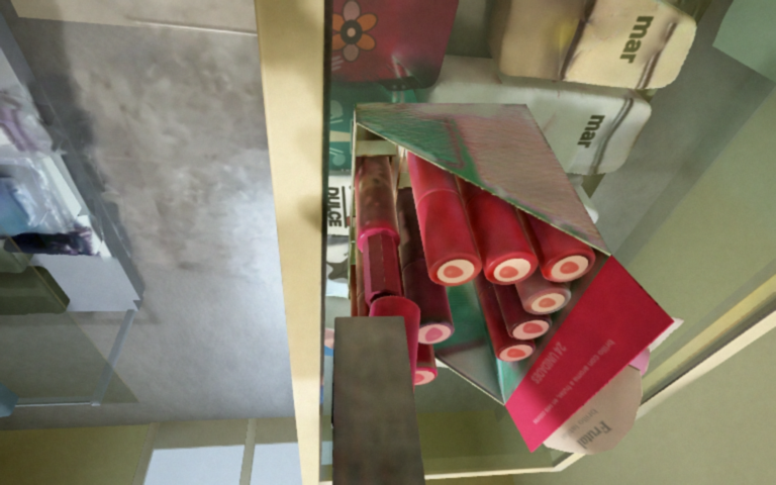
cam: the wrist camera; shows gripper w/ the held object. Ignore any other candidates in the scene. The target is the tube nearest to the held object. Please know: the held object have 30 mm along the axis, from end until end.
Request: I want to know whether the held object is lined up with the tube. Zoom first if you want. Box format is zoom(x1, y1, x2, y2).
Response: zoom(350, 240, 460, 350)
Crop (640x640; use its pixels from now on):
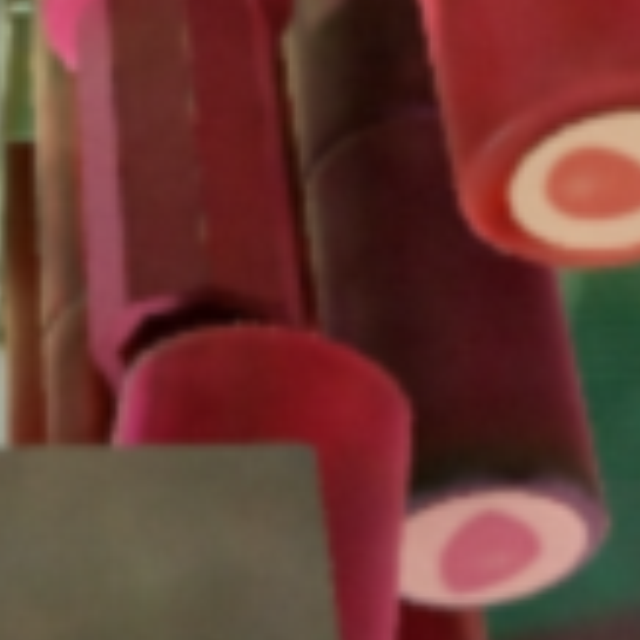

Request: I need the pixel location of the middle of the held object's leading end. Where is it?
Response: [267, 406]

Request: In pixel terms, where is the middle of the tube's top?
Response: [199, 352]

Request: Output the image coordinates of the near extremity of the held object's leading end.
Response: [260, 319]

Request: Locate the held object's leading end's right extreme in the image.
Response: [412, 416]

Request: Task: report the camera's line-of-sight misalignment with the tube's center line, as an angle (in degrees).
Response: 55.3°

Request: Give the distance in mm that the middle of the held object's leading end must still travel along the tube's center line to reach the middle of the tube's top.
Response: 4.6 mm

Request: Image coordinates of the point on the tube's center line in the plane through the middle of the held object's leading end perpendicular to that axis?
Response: [205, 417]

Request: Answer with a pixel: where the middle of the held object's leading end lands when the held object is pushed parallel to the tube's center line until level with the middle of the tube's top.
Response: [259, 341]

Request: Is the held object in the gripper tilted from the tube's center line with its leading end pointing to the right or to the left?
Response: Right

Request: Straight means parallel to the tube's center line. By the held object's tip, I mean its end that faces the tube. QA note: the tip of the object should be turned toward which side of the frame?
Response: Left

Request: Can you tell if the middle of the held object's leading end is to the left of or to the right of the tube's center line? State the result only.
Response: Right

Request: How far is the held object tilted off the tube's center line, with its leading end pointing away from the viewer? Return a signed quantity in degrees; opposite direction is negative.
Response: 1.0

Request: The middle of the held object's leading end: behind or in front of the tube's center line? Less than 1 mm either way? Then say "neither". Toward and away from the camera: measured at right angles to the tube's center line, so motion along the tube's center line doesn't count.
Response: neither

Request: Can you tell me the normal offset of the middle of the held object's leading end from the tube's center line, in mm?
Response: 3.7 mm
